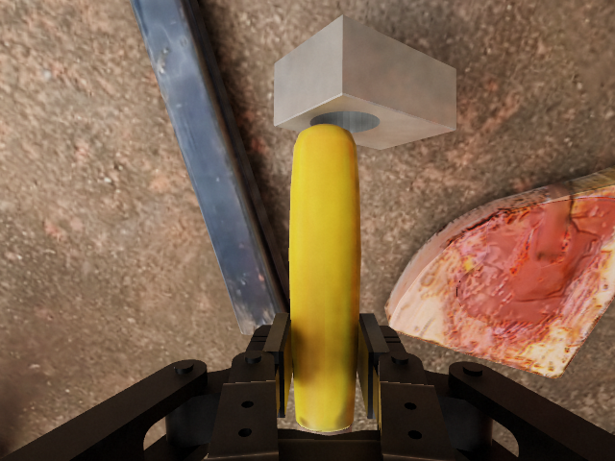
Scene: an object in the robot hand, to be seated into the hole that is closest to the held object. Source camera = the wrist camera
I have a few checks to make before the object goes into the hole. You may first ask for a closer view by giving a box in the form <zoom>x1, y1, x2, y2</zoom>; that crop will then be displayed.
<zoom>170, 60, 460, 350</zoom>
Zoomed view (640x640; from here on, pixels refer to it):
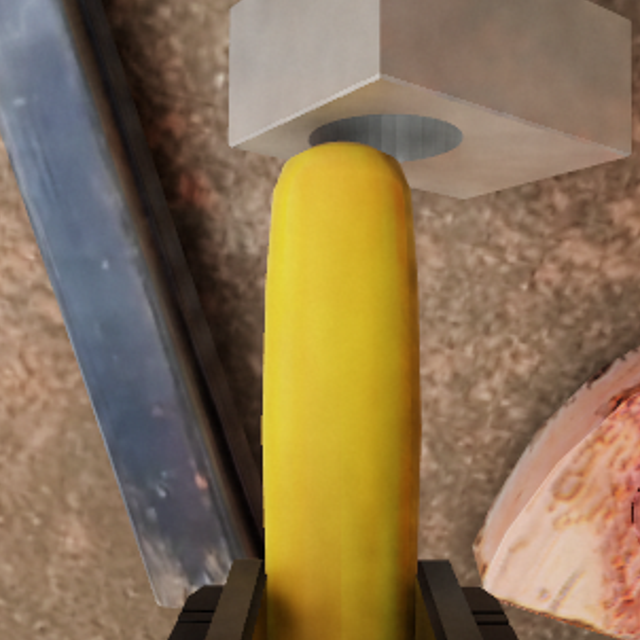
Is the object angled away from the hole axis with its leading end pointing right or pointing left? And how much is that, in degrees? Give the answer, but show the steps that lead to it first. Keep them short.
Leading end at (342, 154)
50 mm back along its center line: (341, 429)
If it were straight, that would be at (340, 429)
The difference has a component of 2.0 px right
At about 5.64 px/mm, that's 2.0 / 5.64 = 0.4 mm
Its rear end leans asin(0.4 / 50) = 0° that way
Final answer: 0°
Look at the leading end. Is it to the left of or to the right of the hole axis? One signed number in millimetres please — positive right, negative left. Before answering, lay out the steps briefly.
Leading end at (342, 154), hole at (385, 140)
Gap along the axis ≈ 3.5 mm
Pushed straight in, it lands at (342, 135)
Its miss has a component of 42.8 px left
Scale that way ≈ 5.46 px/mm
Offset = 42.8 / 5.46 = 7.8 mm
Final answer: -7.8
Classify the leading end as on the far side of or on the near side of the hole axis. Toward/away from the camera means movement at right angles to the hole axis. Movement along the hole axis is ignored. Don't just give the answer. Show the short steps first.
Leading end at (342, 154), hole at (385, 140)
Gap along the axis ≈ 3.5 mm
Pushed straight in, it lands at (342, 135)
Its miss has a component of 6.0 px to the near side
Scale that way ≈ 1.75 px/mm
Offset = 6.0 / 1.75 = 3.4 mm
Final answer: Near side
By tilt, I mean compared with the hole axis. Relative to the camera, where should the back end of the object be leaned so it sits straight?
Away from the camera
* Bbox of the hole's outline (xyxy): [308, 113, 462, 163]
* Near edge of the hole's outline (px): (387, 113)
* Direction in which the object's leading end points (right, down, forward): [0.01, -0.99, 0.11]
